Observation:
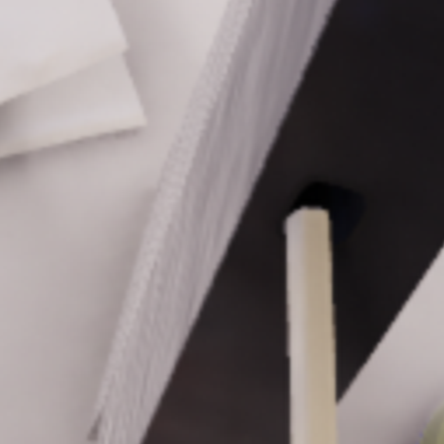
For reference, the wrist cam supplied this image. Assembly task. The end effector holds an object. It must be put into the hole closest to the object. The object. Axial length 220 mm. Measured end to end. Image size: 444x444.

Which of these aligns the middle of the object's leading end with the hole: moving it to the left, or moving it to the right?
Right
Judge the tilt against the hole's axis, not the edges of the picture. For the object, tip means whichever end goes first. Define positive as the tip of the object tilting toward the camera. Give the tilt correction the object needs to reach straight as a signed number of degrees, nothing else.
-29
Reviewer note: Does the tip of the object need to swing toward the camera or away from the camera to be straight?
The tip needs to swing 29° away from the camera.
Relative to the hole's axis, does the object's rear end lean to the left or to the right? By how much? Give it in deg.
1 deg right
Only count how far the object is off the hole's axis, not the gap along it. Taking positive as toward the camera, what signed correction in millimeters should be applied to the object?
-1.9 mm
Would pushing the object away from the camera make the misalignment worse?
No
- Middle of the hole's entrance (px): (325, 214)
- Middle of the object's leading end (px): (306, 214)
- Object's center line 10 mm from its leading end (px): (310, 304)
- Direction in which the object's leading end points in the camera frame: [-0.01, -0.98, 0.18]
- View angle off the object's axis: 75 deg
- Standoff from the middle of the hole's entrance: 1.8 mm
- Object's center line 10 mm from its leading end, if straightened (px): (307, 284)
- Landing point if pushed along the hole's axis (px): (306, 202)
